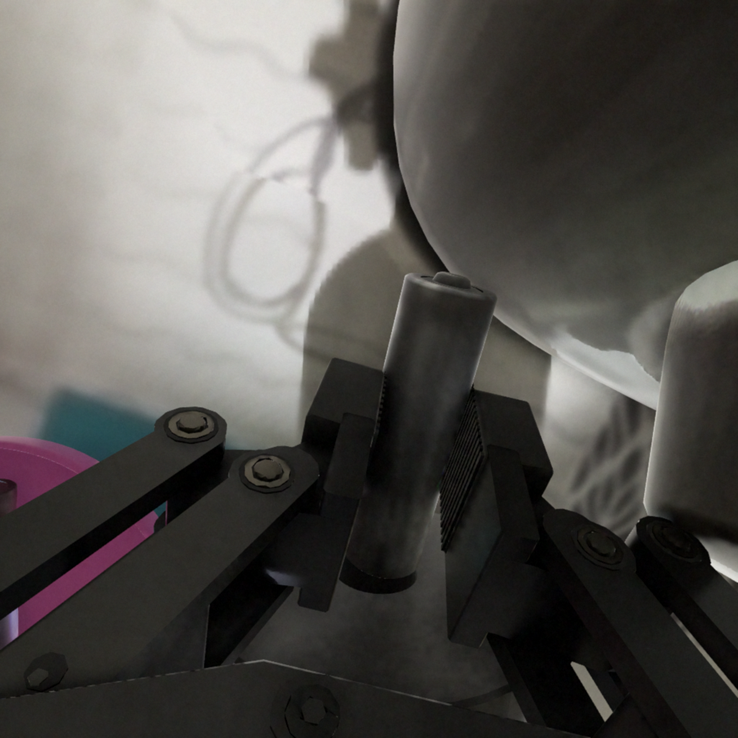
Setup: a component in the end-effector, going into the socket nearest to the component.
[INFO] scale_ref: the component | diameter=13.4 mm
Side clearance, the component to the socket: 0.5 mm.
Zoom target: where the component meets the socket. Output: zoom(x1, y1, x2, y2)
zoom(150, 288, 600, 738)
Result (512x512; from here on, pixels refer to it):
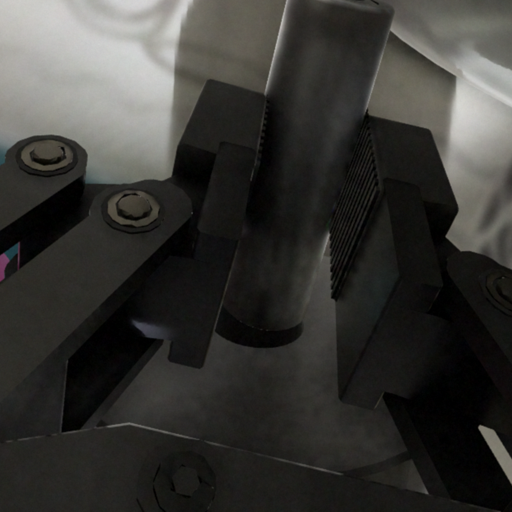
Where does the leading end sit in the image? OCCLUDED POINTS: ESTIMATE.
(261, 300)
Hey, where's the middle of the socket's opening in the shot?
(255, 319)
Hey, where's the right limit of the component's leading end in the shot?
(305, 311)
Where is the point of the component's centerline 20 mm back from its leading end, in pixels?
(293, 183)
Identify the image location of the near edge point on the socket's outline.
(252, 347)
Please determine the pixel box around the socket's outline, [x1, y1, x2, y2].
[208, 296, 303, 348]
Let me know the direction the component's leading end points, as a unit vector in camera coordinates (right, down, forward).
[-0.21, 0.93, 0.30]
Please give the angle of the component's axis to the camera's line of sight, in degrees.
53
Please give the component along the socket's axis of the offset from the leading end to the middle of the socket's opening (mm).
3.1
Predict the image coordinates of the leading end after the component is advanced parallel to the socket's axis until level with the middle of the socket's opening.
(259, 320)
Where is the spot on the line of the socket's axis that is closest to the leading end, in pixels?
(257, 300)
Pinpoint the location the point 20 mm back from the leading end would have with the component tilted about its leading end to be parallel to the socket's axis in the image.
(275, 171)
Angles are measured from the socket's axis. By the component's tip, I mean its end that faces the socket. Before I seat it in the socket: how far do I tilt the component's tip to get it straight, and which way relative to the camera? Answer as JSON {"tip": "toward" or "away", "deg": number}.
{"tip": "toward", "deg": 9}
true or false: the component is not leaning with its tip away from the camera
false
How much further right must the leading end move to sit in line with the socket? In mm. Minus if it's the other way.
-0.6
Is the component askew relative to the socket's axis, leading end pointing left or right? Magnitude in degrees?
8° left
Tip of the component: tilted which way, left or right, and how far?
8° to the left
